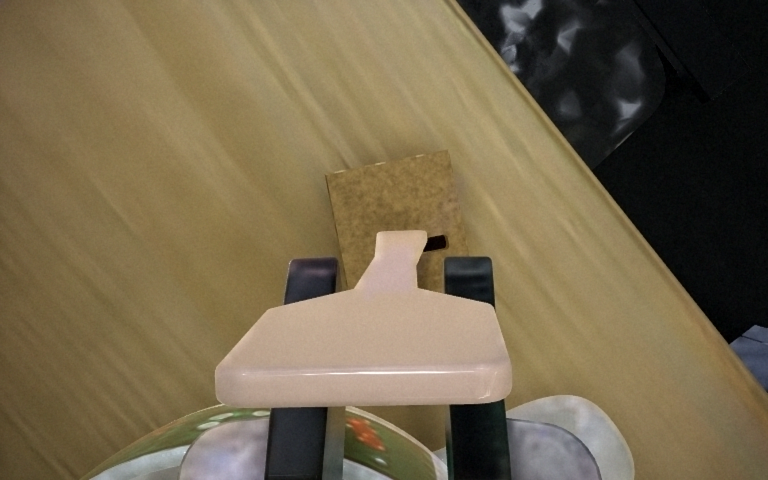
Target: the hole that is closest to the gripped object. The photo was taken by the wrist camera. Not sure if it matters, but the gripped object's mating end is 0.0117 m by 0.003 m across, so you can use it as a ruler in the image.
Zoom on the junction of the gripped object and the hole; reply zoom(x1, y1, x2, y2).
zoom(330, 150, 490, 310)
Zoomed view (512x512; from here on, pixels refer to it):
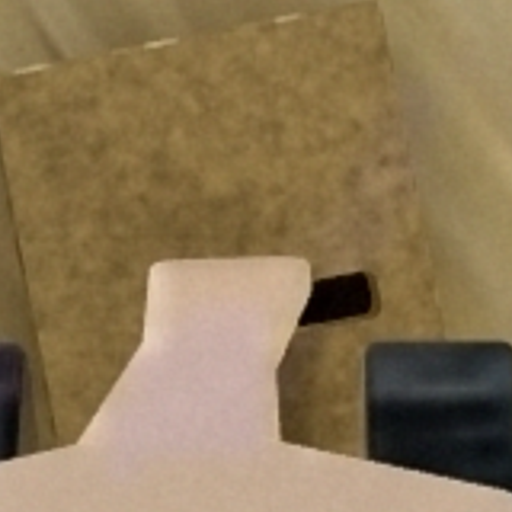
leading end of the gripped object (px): (230, 277)
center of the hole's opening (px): (298, 308)
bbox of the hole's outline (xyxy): [216, 270, 380, 345]
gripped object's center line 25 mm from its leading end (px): (223, 305)
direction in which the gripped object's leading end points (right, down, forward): [0.04, -0.08, 1.00]
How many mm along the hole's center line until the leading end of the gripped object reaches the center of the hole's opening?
Unclear from nearly end-on: about 0 to 14 mm. A side view would settle it.
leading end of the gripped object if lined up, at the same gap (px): (299, 309)
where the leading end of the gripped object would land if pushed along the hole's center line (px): (231, 277)
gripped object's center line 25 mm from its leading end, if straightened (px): (228, 279)
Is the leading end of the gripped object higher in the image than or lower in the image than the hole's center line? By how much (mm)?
2.3 mm higher
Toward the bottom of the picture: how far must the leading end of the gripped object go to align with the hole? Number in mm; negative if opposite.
2.3
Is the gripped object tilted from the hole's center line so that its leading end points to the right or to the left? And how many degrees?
0.7° right
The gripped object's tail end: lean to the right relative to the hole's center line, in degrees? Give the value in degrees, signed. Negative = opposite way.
-0.7
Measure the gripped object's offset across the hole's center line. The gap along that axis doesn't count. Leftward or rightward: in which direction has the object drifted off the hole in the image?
Leftward
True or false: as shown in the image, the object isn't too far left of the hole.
False
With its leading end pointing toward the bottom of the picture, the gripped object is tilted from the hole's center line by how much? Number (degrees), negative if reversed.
-3.9
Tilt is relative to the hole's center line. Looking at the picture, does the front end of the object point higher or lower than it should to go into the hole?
higher
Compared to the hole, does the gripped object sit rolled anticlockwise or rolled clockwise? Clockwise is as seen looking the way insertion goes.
clockwise
